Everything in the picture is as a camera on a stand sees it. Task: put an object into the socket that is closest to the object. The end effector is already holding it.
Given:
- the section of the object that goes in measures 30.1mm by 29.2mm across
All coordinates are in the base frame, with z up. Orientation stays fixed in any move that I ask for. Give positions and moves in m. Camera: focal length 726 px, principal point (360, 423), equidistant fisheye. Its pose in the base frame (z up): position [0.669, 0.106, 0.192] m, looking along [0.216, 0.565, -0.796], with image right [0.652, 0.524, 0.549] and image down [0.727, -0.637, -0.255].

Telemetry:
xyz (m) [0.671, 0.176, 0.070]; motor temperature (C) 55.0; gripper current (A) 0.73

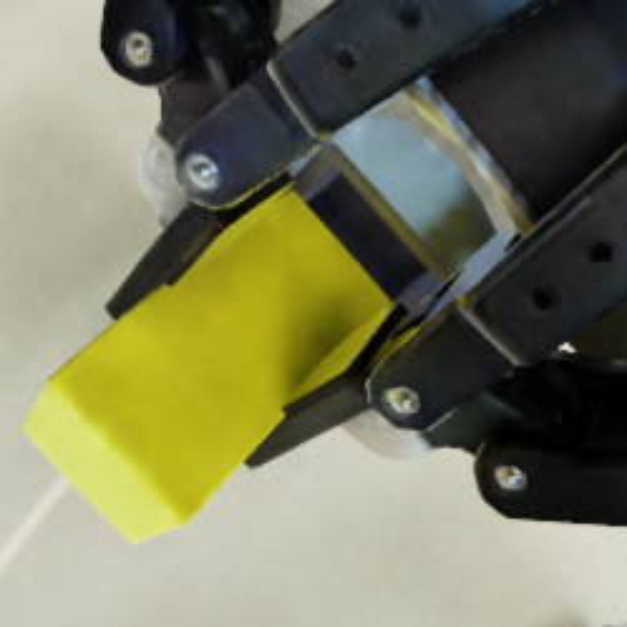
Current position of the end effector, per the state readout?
[0.671, 0.176, 0.070]

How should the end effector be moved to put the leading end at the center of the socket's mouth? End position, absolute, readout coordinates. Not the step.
[0.674, 0.180, 0.077]
